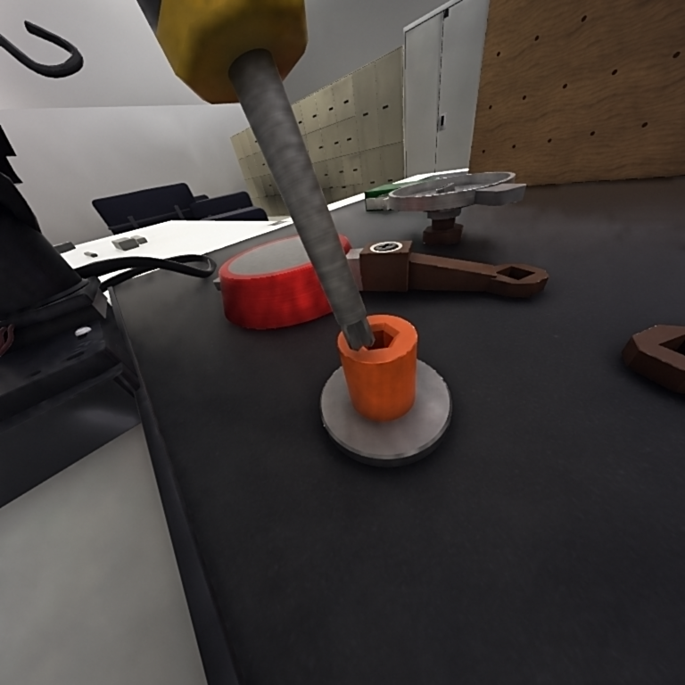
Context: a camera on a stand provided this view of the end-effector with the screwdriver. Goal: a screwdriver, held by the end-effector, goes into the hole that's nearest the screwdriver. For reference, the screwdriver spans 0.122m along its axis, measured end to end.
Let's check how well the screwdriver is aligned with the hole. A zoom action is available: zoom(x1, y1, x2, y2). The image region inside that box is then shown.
zoom(270, 260, 430, 420)
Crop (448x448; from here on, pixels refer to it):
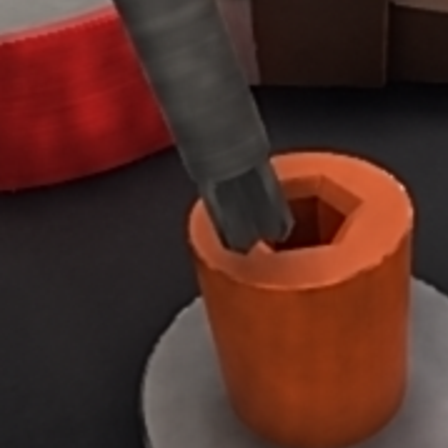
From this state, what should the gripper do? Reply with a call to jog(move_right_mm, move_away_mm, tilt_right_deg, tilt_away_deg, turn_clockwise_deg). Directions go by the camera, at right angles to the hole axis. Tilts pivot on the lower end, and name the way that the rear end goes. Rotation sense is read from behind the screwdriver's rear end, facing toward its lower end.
jog(4.6, 9.3, 12, -6, 0)
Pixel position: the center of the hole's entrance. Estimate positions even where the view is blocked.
(296, 210)
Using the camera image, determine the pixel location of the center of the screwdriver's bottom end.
(260, 235)
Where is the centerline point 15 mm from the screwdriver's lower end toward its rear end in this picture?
(212, 117)
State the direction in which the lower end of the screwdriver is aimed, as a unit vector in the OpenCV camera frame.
[0.36, 0.80, 0.47]
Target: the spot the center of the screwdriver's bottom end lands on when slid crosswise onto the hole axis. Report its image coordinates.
(293, 183)
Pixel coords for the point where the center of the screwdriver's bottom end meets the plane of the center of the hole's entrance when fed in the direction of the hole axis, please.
(264, 263)
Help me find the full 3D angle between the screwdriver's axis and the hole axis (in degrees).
13.4
